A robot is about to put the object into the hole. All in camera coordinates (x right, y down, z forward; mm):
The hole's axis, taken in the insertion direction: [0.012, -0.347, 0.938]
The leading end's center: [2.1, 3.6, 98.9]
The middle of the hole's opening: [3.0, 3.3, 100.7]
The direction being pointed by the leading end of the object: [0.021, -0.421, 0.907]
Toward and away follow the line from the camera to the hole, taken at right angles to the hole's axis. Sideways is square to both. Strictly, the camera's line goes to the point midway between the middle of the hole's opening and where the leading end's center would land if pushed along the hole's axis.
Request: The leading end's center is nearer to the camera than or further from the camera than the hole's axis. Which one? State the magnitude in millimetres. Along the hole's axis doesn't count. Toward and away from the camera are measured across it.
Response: 0 mm
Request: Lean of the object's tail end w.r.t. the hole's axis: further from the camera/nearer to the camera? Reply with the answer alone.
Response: further
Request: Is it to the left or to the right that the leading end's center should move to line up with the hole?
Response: right
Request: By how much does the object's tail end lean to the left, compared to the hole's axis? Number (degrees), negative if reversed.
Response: 1
